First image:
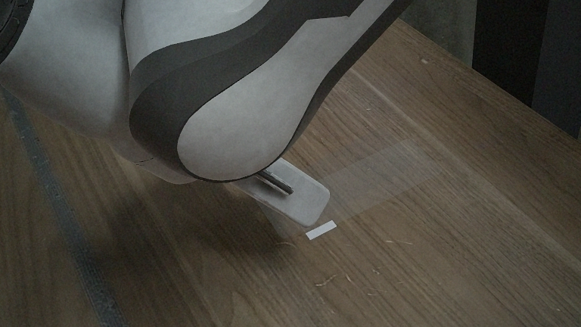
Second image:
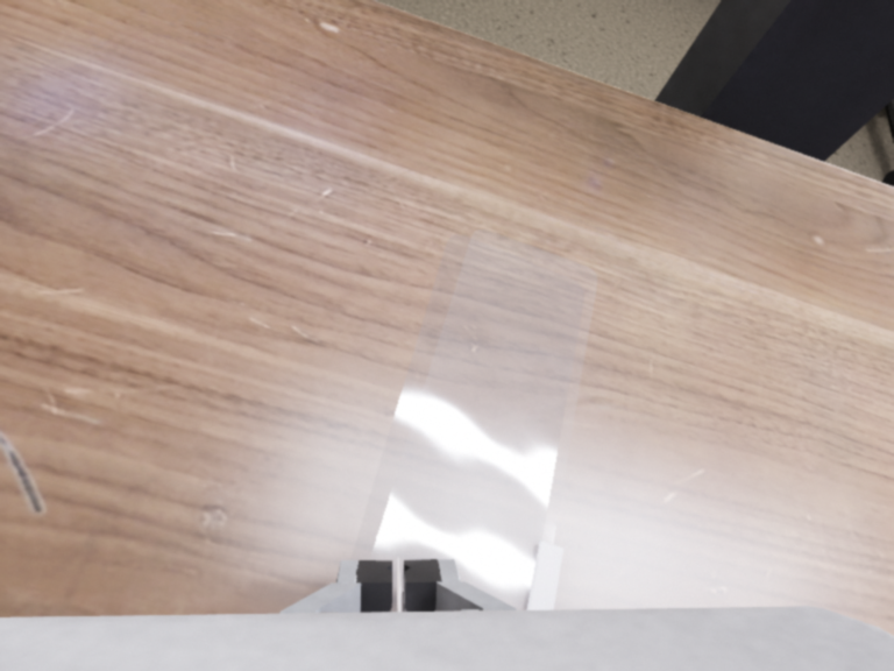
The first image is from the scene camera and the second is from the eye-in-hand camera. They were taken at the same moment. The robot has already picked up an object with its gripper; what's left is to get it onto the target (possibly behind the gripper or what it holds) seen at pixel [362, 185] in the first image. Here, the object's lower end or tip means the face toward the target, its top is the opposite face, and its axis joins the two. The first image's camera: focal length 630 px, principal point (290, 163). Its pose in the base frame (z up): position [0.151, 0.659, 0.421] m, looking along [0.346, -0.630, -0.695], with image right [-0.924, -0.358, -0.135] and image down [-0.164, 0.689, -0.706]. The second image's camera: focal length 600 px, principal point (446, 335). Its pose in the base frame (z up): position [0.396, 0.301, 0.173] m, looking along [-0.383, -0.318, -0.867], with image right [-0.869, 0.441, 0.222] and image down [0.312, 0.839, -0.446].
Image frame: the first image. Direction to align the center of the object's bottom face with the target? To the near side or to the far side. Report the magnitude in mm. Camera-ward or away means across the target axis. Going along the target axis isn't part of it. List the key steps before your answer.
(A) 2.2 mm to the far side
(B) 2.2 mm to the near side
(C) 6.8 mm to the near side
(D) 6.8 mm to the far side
The first image: lower end at (335, 180), target at (362, 185)
The second image: lower end at (476, 438), target at (505, 399)
Let g be the gap along the axis, d the offset away from the first image's camera, and s the offset to the right in the first image
s ≈ -26.1 mm
In the first image it looks 7.0 mm out along the axis: 0.68 g + 0.73 d + 0.02 s = 7.0
In the second image it looks 1.4 mm across the axis (right is positive): -1.0 d + 0.03 s = 1.4
Solving: g = 13.4 mm, d = -2.2 mm
So: A
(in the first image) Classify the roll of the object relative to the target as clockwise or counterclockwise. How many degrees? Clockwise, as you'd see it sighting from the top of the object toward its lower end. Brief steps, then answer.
Across its lower end, its midline runs from (267, 218) to (399, 143)
Matched to the target, that would run from (266, 216) to (401, 145)
So it's rolled about 2° counterclockwise
So: Counterclockwise, 2°
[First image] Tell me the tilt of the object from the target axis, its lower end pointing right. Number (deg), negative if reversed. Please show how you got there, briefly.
Lower end at (335, 180)
30 mm back along its center line: (332, 161)
If it were straight, that would be at (332, 158)
The difference has a component of 0.6 px left
At about 1.07 px/mm, that's 0.6 / 1.07 = 0.6 mm
Its top leans asin(0.6 / 30) = 1° that way, so its lower end points right
So: +1
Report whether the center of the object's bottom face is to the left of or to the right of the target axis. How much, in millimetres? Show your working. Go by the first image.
Lower end at (335, 180), target at (362, 185)
Gap along the axis ≈ 13.3 mm
Pushed straight on, it lands at (336, 189)
Its miss has a component of 26.6 px left
Scale that way ≈ 1.02 px/mm
Offset = 26.6 / 1.02 = 26.1 mm
So: Left, 26.1 mm
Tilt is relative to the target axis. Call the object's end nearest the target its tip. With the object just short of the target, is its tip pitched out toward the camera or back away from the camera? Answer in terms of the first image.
Back away from the camera
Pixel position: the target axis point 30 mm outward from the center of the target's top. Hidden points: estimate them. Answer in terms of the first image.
(361, 163)
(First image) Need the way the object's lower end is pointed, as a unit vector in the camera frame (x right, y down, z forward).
[0.15, 0.61, 0.78]
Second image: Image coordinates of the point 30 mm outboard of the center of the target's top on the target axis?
(532, 368)
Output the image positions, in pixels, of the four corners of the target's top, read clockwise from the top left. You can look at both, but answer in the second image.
(473, 223), (606, 272), (549, 637), (362, 579)
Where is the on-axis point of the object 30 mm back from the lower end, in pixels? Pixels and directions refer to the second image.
(511, 419)
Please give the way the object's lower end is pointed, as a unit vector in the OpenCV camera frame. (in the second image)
[-0.30, 0.35, 0.89]
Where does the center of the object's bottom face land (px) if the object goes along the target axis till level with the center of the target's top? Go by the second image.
(467, 449)
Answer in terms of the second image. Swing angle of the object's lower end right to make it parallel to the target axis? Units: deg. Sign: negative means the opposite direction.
+5
